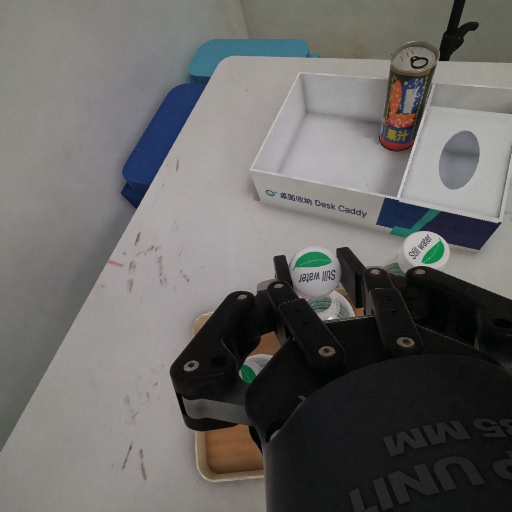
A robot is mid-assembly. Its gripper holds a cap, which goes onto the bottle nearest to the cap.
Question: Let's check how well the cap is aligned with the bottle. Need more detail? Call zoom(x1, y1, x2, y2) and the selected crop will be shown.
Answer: zoom(260, 240, 370, 350)
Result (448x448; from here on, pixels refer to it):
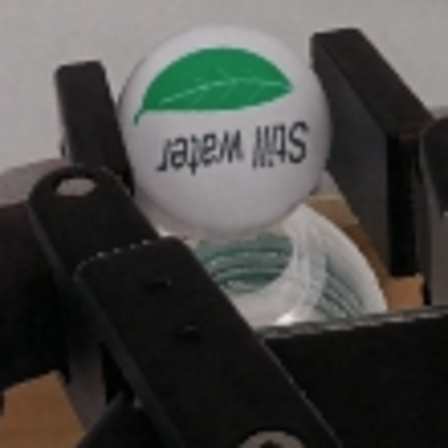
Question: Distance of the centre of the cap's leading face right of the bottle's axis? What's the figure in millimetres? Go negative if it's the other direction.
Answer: -0.3
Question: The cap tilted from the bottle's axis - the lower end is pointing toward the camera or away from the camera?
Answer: Away
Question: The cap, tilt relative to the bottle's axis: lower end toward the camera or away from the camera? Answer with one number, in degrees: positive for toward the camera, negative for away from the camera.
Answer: -14
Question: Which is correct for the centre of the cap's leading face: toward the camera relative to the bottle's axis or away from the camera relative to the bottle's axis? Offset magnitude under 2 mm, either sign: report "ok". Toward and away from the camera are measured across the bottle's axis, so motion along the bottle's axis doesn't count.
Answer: Away
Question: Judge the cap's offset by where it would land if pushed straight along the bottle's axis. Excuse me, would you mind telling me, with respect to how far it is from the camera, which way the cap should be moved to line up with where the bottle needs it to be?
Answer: Nearer the camera
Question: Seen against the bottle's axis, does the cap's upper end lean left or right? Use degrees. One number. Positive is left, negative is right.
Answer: -8
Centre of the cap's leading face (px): (212, 141)
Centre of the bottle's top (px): (233, 235)
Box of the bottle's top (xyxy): [162, 169, 306, 305]
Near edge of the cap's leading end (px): (229, 244)
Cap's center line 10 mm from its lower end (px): (220, 130)
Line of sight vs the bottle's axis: 18 degrees
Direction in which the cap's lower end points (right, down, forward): [0.06, 0.21, 0.98]
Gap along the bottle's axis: 35.0 mm
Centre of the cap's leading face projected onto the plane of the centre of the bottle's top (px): (227, 213)
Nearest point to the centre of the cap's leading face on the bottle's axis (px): (219, 166)
